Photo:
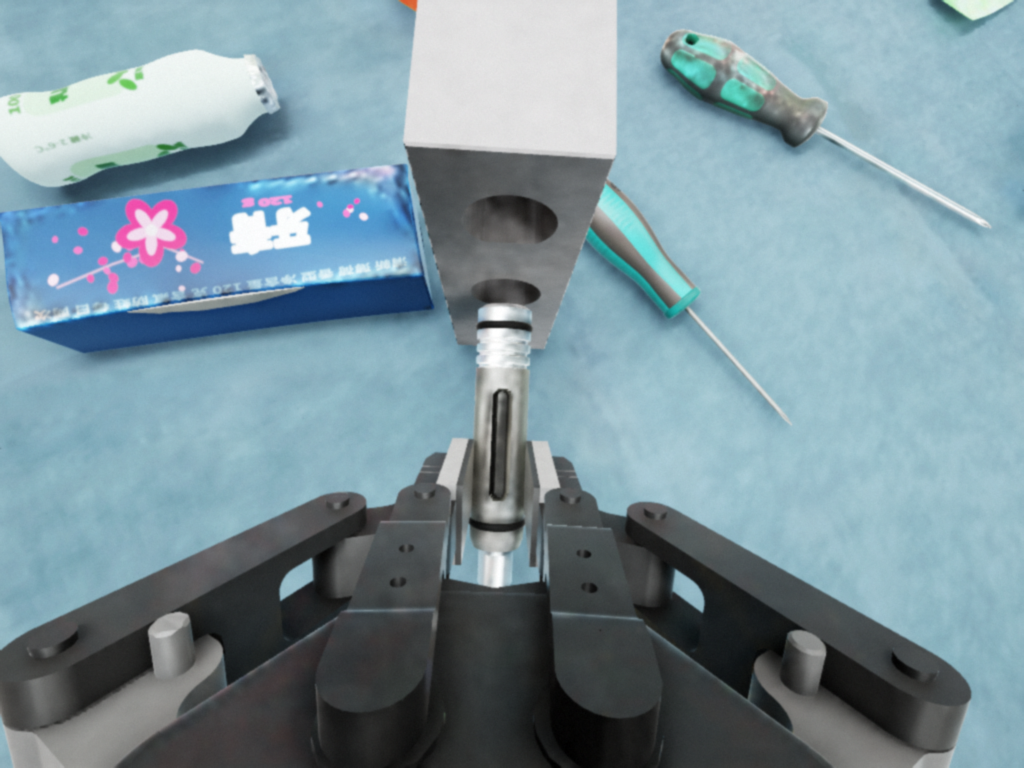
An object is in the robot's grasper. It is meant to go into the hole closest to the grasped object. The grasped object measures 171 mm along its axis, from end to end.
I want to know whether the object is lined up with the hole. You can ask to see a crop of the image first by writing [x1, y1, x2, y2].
[320, 240, 620, 540]
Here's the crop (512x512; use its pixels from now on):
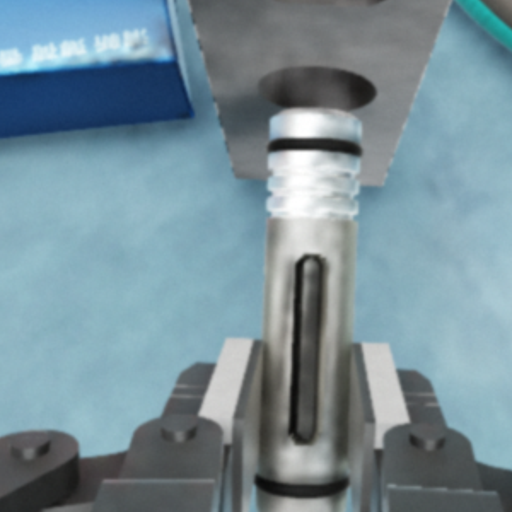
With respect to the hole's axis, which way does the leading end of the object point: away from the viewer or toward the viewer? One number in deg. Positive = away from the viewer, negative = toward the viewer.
-11
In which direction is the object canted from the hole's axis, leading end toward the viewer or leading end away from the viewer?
toward
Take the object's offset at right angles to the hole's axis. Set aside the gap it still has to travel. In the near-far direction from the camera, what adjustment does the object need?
Move it farther from the camera.
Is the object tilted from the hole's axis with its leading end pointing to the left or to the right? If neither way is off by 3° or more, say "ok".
ok
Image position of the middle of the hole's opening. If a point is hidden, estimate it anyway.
[316, 91]
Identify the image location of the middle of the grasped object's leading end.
[316, 114]
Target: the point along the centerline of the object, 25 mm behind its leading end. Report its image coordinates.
[311, 245]
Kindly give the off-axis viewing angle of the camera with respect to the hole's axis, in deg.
68
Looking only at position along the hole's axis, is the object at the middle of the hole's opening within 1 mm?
no
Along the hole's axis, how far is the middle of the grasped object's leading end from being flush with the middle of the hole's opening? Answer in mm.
6.3 mm
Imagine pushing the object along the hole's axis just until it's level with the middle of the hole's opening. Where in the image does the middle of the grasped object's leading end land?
[317, 83]
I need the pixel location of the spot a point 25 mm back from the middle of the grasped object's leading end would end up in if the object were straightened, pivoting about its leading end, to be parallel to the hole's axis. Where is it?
[309, 242]
